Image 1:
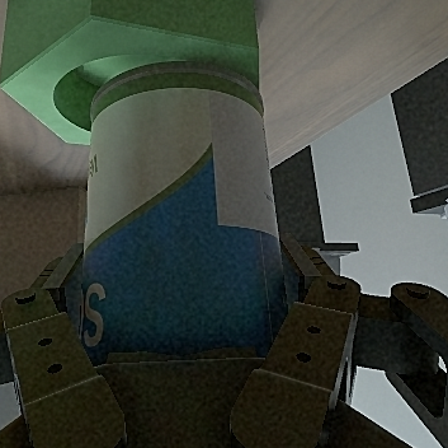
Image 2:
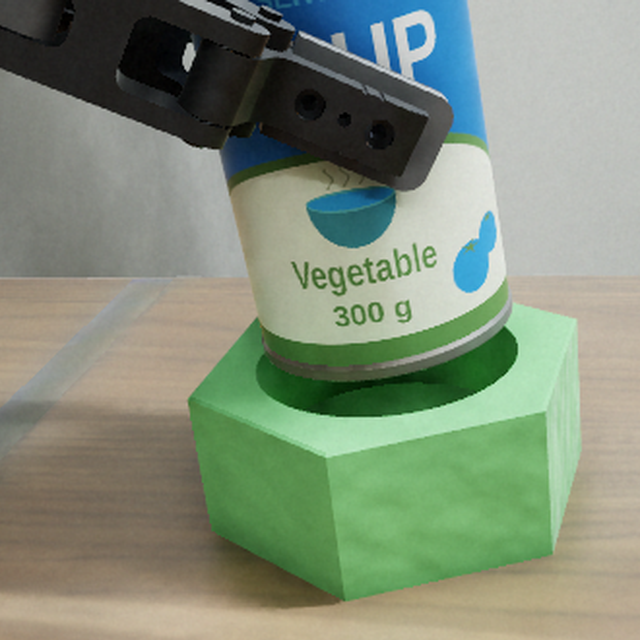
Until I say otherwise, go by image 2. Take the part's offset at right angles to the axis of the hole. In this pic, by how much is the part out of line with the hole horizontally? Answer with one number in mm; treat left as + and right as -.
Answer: -1.3 mm
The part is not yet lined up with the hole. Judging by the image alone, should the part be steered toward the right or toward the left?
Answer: Toward the left
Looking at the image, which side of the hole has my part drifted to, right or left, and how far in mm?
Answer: Right, 1.3 mm
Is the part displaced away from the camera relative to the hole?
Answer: Yes
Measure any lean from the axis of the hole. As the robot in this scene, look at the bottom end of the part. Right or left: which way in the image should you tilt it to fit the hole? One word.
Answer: left
